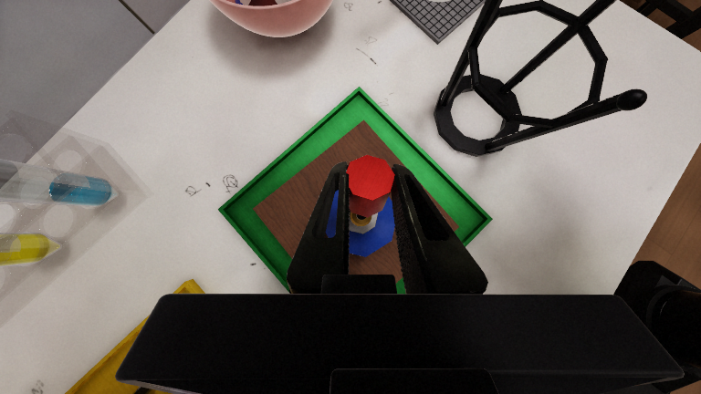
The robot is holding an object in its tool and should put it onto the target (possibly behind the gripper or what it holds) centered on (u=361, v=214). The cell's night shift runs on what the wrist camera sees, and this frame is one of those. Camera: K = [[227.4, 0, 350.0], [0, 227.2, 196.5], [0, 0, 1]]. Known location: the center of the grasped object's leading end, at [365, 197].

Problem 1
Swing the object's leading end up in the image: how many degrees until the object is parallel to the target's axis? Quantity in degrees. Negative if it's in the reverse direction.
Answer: 16
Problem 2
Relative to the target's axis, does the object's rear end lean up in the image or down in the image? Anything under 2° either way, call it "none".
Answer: up
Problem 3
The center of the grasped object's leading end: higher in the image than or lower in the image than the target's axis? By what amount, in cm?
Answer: 1.0 cm higher
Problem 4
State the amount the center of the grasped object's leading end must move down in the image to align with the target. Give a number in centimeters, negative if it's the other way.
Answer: 1.0
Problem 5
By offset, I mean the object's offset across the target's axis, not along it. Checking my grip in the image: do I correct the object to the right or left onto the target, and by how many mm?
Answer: Left, 1 mm
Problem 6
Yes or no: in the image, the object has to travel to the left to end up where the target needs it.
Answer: Yes
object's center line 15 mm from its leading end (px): [367, 186]
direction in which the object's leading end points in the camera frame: [-0.02, 0.39, 0.92]
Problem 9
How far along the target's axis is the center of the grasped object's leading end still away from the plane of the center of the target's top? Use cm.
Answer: Hard to tell when looking along the axis: roughly 1.5 to 3.2 cm. A look from the side would help.
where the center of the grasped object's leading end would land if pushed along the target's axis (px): [363, 200]
